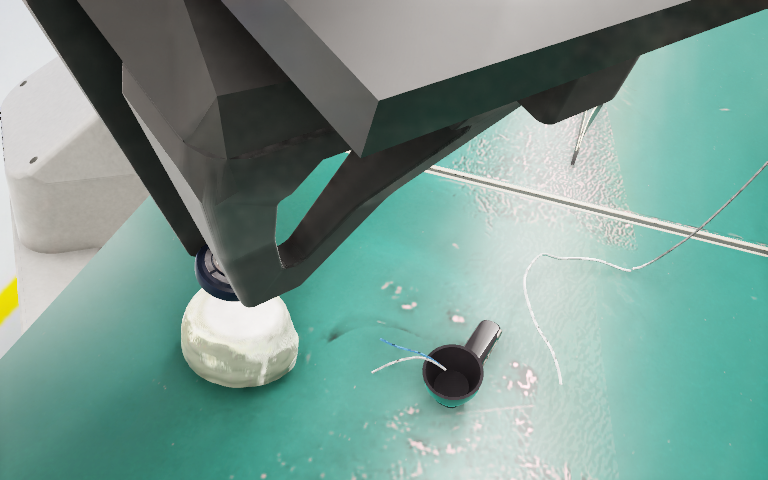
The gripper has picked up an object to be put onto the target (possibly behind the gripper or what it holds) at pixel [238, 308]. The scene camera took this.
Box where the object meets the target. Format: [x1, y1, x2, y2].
[130, 200, 330, 400]
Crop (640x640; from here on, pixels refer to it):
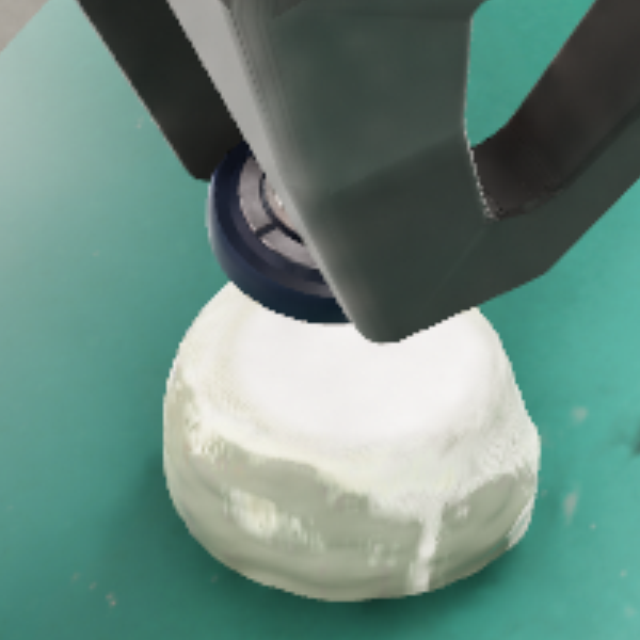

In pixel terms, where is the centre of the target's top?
[345, 348]

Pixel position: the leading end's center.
[327, 229]

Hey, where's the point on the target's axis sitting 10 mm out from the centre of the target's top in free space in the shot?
[346, 243]

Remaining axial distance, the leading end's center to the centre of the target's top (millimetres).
12 mm

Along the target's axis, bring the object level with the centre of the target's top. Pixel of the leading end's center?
[326, 361]

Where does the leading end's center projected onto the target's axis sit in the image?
[347, 216]

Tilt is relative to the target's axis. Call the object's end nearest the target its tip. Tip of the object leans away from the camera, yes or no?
Yes

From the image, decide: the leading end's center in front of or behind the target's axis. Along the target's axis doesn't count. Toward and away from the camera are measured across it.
In front

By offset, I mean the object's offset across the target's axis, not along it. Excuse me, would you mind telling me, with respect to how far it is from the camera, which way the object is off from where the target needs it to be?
Too near the camera

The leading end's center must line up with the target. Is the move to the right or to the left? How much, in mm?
Right, 1 mm

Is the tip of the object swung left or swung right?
It's swung left.

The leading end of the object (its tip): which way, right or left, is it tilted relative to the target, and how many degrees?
Left, 7°

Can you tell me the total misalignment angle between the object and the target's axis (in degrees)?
14 degrees
